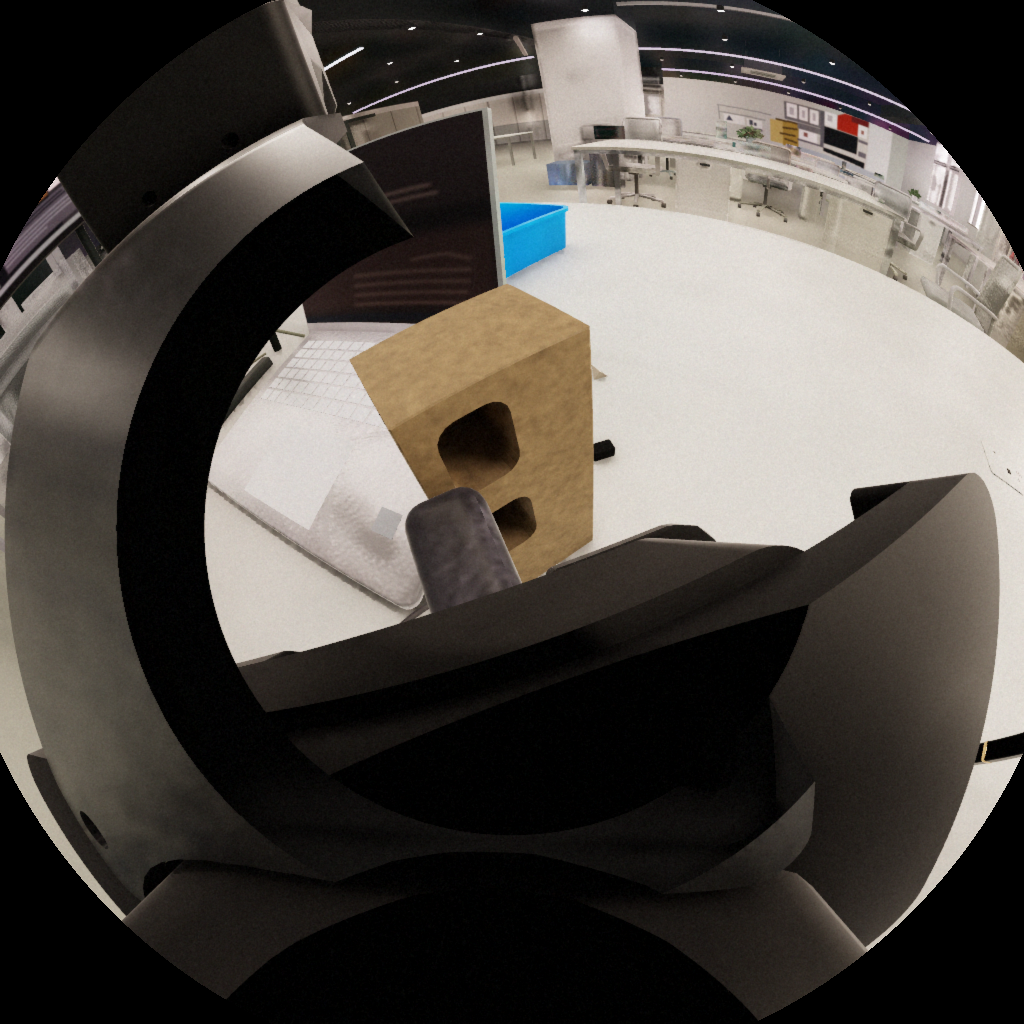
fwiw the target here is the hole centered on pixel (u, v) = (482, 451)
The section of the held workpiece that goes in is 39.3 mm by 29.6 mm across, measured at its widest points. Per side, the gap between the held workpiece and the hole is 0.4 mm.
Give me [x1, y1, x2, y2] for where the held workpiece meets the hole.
[310, 360, 590, 640]
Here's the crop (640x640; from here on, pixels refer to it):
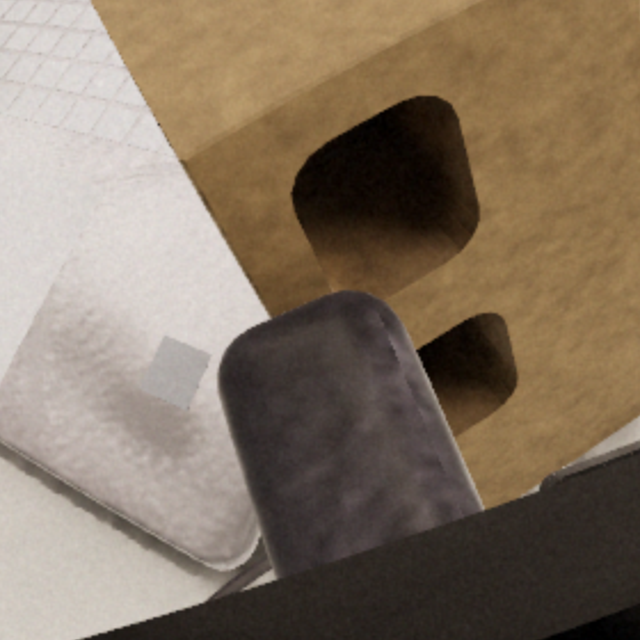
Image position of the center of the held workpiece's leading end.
(315, 346)
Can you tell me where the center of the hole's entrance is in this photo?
(393, 208)
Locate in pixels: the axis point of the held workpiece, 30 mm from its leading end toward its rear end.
(376, 513)
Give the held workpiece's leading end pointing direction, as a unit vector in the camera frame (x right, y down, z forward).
[-0.37, -0.82, 0.44]
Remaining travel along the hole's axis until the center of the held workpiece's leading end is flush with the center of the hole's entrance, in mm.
11 mm
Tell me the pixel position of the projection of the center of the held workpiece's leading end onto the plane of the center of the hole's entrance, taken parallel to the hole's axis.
(288, 303)
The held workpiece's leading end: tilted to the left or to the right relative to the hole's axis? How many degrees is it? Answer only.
right, 12 deg
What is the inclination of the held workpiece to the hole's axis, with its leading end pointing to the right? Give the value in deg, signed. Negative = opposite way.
12
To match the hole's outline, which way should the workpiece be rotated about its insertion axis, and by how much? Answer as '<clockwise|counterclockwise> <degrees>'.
clockwise 2
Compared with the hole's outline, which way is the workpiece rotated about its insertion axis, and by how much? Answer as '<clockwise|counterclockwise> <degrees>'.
counterclockwise 2
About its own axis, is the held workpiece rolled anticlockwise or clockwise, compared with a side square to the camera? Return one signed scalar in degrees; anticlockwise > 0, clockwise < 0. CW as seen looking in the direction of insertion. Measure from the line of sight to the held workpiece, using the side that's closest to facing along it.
7
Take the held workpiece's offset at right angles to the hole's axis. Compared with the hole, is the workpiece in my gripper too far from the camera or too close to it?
It's too far from the camera.
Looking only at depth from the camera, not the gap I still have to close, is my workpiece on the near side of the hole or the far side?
It's on the far side.
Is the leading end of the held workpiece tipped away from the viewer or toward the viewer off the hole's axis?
toward
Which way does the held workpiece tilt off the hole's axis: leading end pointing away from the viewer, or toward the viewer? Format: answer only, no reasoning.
toward
